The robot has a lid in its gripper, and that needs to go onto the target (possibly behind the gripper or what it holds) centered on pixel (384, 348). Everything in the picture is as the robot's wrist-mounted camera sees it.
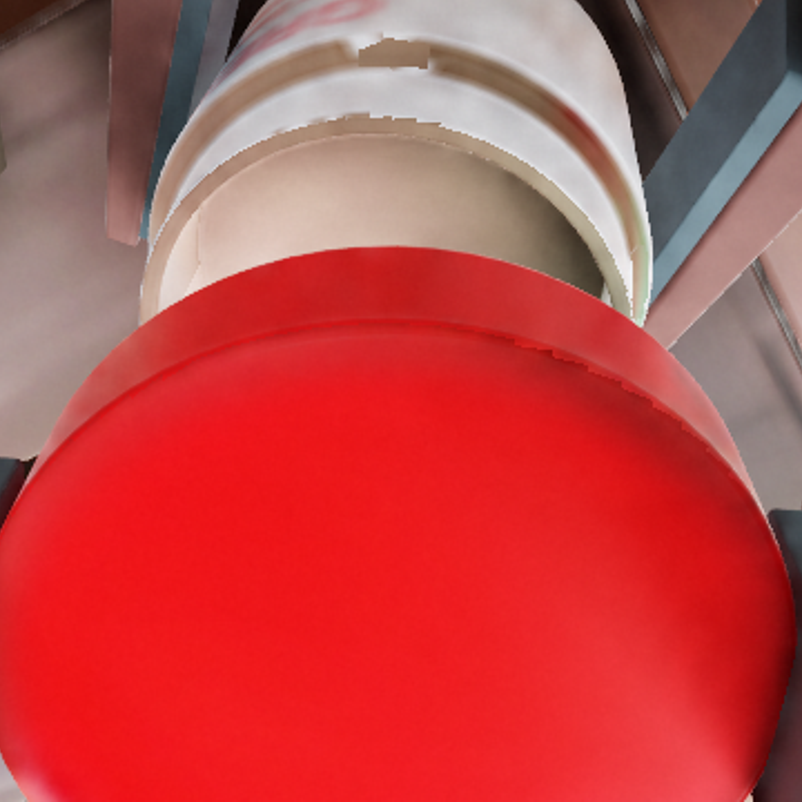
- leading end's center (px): (393, 574)
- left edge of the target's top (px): (136, 310)
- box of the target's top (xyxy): [137, 117, 635, 539]
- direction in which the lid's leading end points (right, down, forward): [-0.02, -0.41, 0.91]
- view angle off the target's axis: 34 deg
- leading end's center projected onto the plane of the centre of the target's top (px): (425, 337)
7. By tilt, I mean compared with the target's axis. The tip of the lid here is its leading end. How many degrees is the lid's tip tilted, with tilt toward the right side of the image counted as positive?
-3°
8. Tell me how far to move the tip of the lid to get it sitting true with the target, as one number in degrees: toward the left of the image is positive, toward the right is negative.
-3°
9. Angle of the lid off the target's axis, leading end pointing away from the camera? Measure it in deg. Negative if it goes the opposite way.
6
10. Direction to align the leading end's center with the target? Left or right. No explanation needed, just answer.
left
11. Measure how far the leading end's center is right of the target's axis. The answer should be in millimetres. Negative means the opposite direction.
3.9
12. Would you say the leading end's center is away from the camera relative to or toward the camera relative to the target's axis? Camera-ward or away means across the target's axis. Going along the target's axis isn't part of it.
toward
